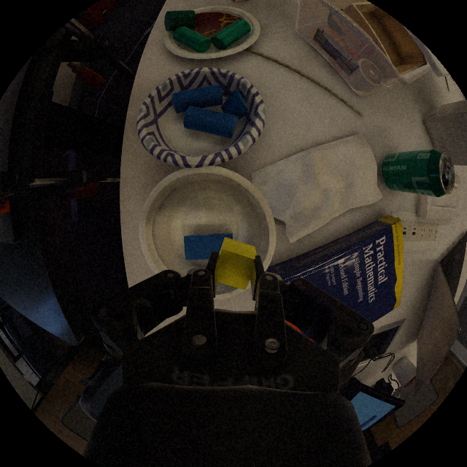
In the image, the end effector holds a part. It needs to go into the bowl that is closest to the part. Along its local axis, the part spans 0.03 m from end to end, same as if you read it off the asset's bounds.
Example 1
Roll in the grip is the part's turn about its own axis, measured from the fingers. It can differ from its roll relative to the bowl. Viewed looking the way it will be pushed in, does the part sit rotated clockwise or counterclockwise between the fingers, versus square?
clockwise

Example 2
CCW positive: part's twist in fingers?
-15°

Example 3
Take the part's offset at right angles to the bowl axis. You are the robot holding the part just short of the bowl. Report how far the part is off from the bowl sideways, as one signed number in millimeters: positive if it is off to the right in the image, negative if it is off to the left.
+34.4 mm
